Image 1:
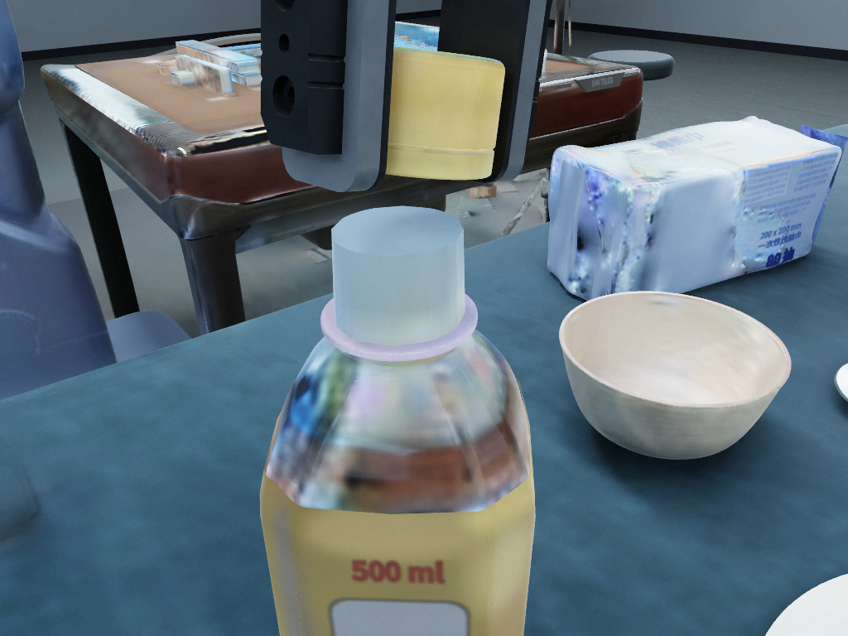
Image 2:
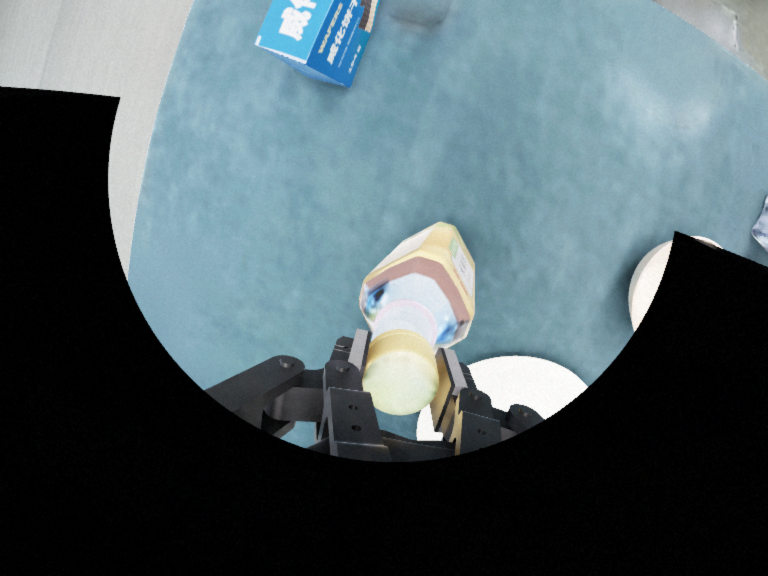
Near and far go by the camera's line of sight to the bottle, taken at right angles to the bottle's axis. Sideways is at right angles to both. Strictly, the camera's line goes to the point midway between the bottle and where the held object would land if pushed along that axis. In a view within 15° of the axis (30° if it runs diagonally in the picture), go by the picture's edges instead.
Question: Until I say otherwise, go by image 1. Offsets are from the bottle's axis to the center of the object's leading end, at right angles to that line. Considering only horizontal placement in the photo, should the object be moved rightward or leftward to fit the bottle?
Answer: It should be moved leftward.

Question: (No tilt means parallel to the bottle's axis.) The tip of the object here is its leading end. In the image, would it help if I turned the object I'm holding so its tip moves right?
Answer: Yes

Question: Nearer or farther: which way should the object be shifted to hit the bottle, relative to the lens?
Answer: Nearer

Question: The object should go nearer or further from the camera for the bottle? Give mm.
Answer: Nearer, 1.7 mm.

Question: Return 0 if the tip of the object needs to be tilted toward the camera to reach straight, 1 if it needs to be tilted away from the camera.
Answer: 1
